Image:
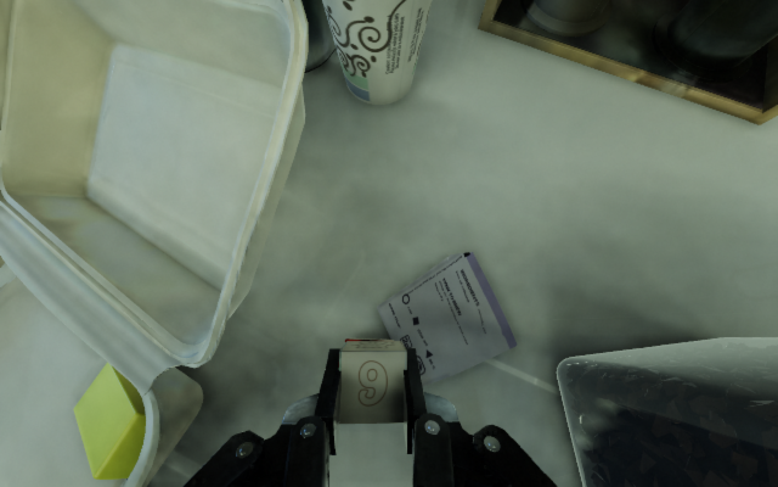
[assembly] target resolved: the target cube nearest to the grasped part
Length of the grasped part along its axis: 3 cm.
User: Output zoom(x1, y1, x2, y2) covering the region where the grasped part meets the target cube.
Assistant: zoom(300, 300, 430, 430)
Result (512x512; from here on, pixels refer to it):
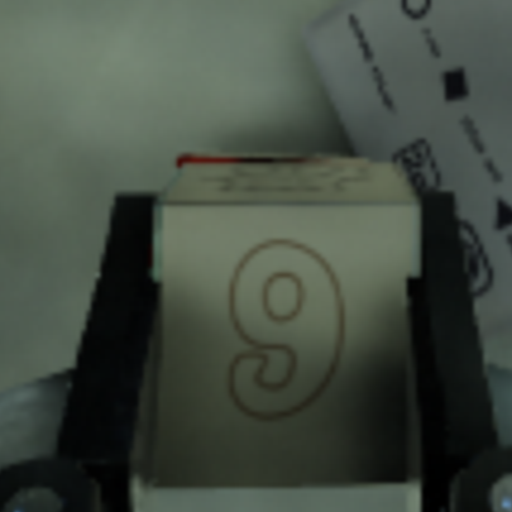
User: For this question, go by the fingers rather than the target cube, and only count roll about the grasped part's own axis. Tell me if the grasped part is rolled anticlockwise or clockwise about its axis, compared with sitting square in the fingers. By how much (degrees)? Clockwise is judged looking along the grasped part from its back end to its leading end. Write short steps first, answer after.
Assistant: Across its leading end, its midline runs from (178, 277) to (399, 275)
Square in the fingers, that would run from (178, 278) to (399, 275)
So it's rolled about 0°
Final answer: 0°
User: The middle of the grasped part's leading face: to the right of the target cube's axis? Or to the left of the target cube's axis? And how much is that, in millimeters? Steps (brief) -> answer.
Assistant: Leading end at (289, 276), target cube at (270, 268)
Gap along the axis ≈ 6.8 mm
Pushed straight on, it lands at (290, 270)
Its miss has a component of 20.4 px to the right
Scale that way ≈ 7.07 px/mm
Offset = 20.4 / 7.07 = 2.9 mm
Final answer: 2.9 mm right
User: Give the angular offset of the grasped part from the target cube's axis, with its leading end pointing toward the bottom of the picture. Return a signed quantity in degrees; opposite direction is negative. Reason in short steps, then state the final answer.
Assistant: Leading end at (289, 276)
30 mm back along its center line: (286, 342)
If it were straight, that would be at (279, 311)
The difference has a component of 31.3 px toward the bottom of the picture
At about 9.93 px/mm, that's 31.3 / 9.93 = 3.2 mm
Its back end leans asin(3.2 / 30) = 6° that way, so its leading end points toward the top of the picture
Final answer: -6
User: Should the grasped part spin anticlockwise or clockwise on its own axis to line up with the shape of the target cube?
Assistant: Clockwise
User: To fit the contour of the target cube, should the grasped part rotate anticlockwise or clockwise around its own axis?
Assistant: Clockwise
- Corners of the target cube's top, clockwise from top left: (175, 153), (376, 160), (370, 388), (158, 381)
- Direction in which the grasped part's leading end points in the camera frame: [-0.04, 0.19, 0.98]
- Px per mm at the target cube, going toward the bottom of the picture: 7.6
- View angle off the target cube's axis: 7°
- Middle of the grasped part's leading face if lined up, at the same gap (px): (268, 274)
